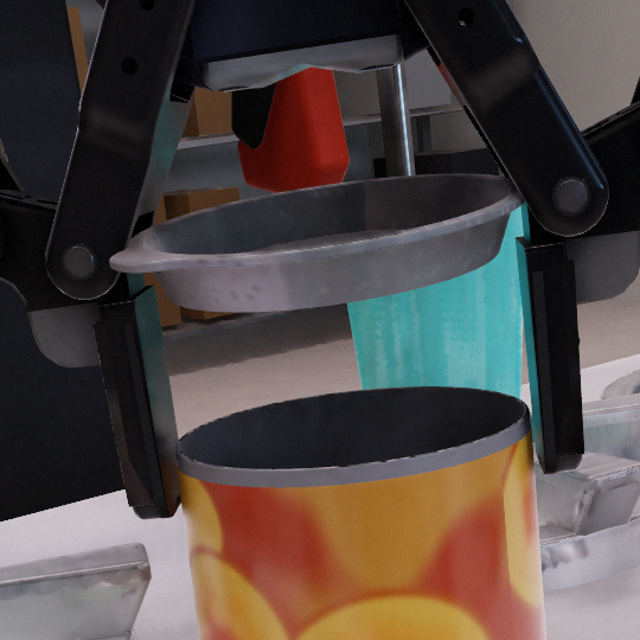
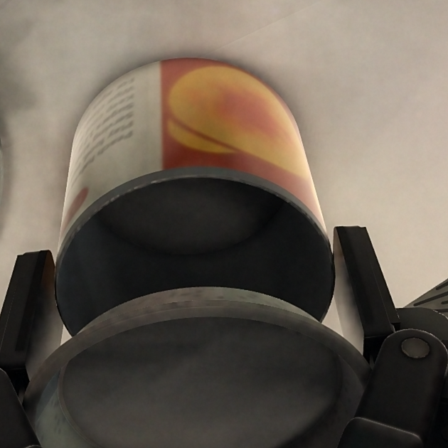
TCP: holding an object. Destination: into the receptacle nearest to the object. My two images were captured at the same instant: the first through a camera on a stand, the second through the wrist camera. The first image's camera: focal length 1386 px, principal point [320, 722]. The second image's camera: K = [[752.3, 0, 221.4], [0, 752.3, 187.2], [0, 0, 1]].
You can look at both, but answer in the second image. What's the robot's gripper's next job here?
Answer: Swing the object's tail end 4.7 deg toward the viewer, pivoting on its leading end. Shift the object 1 mm toward the viewer. Then slide it straight in.
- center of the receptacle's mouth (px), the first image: [350, 424]
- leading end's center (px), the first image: [332, 269]
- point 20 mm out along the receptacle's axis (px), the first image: [338, 307]
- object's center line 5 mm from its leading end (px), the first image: [328, 239]
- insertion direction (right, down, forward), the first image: [0.11, 0.91, 0.40]
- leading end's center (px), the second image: [201, 387]
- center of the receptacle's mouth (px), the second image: [196, 292]
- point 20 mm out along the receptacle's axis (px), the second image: [200, 359]
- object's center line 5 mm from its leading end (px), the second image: [202, 409]
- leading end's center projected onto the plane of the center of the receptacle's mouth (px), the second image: [195, 296]
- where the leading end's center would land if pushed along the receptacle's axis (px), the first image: [348, 426]
